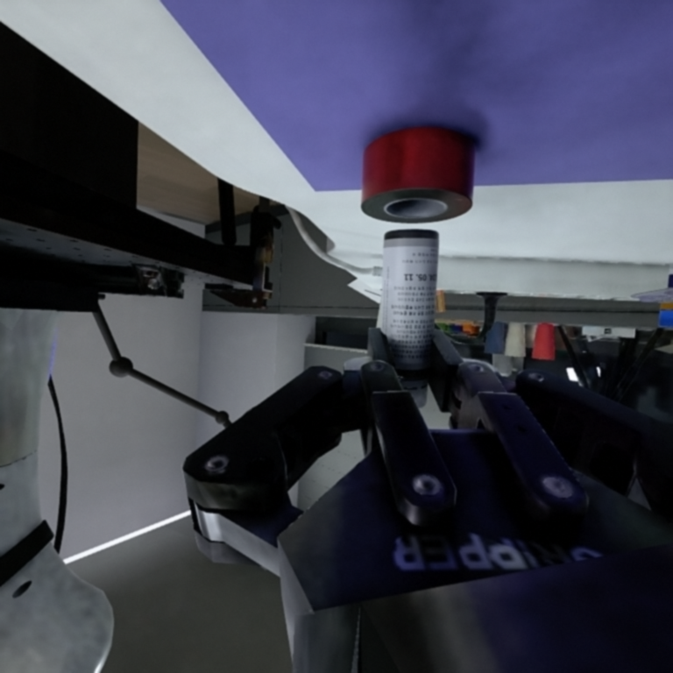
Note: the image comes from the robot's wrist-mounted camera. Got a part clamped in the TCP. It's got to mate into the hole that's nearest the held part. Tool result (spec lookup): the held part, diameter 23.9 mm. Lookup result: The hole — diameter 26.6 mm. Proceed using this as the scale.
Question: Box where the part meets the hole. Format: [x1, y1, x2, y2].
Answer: [230, 120, 590, 480]
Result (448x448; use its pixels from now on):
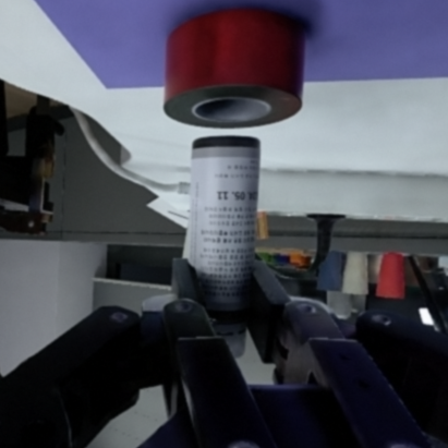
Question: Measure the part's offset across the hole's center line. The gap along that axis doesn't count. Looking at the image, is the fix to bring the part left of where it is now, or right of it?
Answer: The fix is to bring it right.
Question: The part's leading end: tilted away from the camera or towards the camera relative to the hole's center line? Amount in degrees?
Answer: towards, 7.6°
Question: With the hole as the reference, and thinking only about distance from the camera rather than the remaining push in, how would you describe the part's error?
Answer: Closer to the camera than the target
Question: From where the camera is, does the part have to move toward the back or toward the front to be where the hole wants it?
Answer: back
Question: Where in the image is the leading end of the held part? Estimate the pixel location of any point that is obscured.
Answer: (226, 138)
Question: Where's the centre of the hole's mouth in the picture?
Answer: (230, 110)
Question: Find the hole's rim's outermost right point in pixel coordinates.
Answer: (267, 110)
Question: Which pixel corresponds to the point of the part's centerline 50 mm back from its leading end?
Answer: (219, 278)
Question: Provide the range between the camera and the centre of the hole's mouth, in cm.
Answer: 18.3 cm
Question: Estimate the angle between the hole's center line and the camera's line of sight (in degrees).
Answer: 72.9°
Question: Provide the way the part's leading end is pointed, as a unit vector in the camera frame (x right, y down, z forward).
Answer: [0.01, -0.98, -0.18]
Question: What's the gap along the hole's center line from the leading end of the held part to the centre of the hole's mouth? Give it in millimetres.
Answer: 15 mm
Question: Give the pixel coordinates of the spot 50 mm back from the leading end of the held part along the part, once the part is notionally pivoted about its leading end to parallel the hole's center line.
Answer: (217, 280)
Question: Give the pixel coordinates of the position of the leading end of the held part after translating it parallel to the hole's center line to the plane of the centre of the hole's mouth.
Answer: (228, 96)
